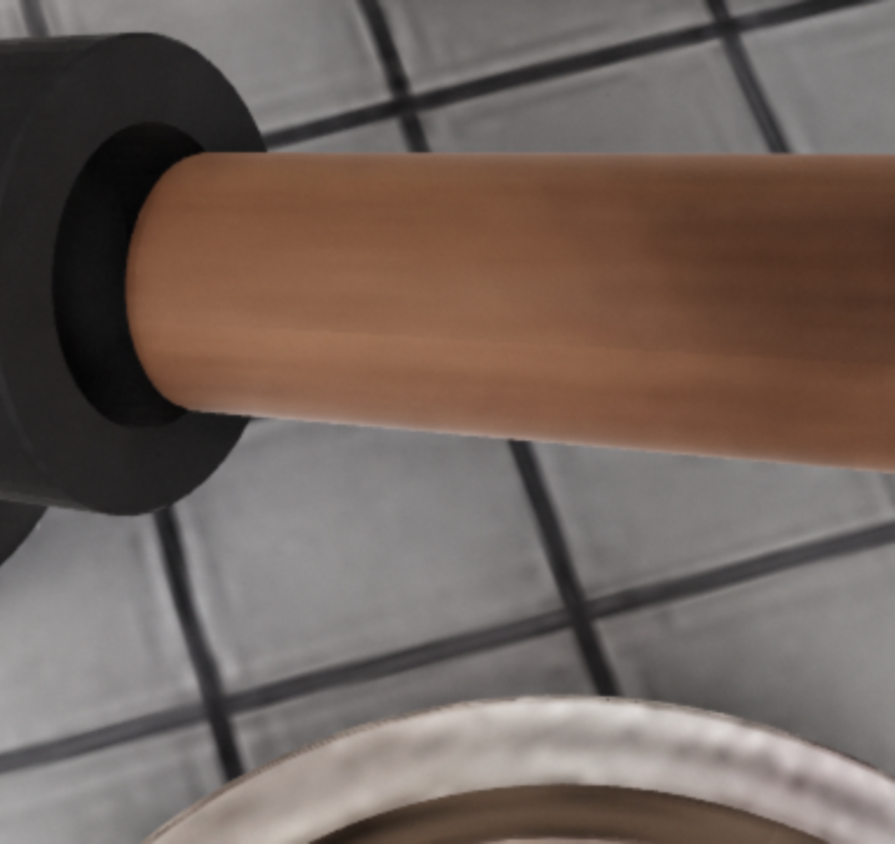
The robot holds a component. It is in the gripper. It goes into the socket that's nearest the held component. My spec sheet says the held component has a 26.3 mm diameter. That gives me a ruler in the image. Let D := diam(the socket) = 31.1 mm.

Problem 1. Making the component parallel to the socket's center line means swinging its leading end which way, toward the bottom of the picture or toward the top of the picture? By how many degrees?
0 degrees

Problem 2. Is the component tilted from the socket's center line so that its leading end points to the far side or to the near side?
Near side

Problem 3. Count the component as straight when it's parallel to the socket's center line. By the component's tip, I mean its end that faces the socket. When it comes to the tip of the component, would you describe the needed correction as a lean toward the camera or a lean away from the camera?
Away

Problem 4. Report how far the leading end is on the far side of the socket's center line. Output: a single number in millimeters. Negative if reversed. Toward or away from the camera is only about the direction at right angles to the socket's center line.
+4.7
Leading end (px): (190, 281)
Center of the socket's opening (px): (152, 277)
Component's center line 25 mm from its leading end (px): (409, 291)
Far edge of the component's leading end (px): (256, 284)
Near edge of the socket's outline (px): (52, 272)
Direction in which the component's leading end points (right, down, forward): [-0.82, -0.08, 0.56]
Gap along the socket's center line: 1.3 mm
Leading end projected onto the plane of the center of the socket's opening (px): (180, 281)
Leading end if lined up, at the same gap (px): (162, 277)
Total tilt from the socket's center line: 4 degrees
